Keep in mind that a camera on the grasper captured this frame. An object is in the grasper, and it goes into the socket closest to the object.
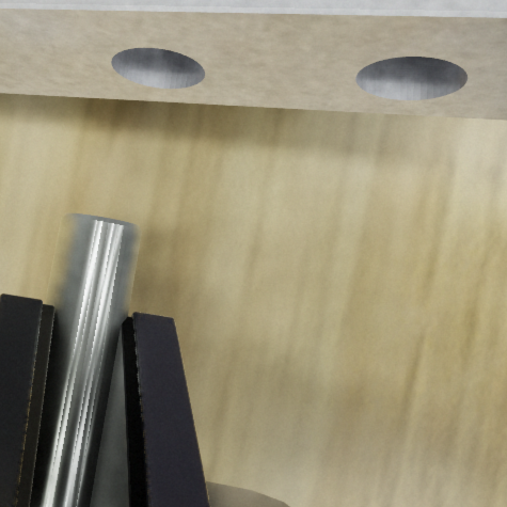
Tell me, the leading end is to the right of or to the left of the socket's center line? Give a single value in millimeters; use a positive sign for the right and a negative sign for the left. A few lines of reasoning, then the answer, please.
Leading end at (102,220), socket at (157,69)
Gap along the axis ≈ 24.5 mm
Pushed straight in, it lands at (130,57)
Its miss has a component of 29.6 px to the left
Scale that way ≈ 6.71 px/mm
Offset = 29.6 / 6.71 = 4.4 mm
Answer: -4.4

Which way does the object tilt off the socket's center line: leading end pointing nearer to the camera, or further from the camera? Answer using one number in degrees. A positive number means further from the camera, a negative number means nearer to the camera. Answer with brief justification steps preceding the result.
Leading end at (102,220)
30 mm back along its center line: (60,457)
If it were straight, that would be at (61,463)
The difference has a component of 4.0 px further from the camera
At about 1.25 px/mm, that's 4.0 / 1.25 = 3.2 mm
Its tail end leans asin(3.2 / 30) = 6° that way, so its leading end points nearer to the camera
Answer: -6

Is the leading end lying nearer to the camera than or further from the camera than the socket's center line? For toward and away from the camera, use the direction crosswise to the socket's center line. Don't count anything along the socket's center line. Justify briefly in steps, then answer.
Leading end at (102,220), socket at (157,69)
Gap along the axis ≈ 24.5 mm
Pushed straight in, it lands at (130,57)
Its miss has a component of 7.7 px nearer to the camera
Scale that way ≈ 2.8 px/mm
Offset = 7.7 / 2.8 = 2.8 mm
Answer: nearer

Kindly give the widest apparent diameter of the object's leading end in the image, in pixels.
82 px

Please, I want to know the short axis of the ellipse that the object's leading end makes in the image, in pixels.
7 px

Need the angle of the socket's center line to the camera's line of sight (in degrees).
66 degrees
